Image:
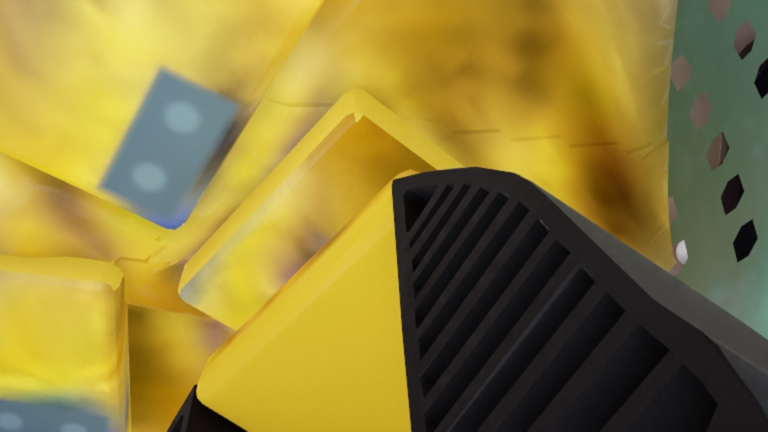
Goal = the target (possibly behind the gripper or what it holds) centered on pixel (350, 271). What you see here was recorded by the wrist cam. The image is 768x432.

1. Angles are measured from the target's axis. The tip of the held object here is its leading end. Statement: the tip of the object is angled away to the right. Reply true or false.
true
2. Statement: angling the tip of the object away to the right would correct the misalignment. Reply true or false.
false
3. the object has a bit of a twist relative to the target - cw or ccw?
ccw
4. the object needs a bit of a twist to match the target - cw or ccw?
cw
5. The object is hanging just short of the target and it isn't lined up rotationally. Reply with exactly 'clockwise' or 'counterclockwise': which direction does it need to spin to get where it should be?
clockwise
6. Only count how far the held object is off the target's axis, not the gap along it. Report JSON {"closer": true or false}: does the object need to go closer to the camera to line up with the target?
{"closer": false}
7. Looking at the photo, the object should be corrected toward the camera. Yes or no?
No
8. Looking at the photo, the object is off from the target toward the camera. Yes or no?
Yes
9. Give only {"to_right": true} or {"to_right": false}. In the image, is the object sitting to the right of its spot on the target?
{"to_right": true}
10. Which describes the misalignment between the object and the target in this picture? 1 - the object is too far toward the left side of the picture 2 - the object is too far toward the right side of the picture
2
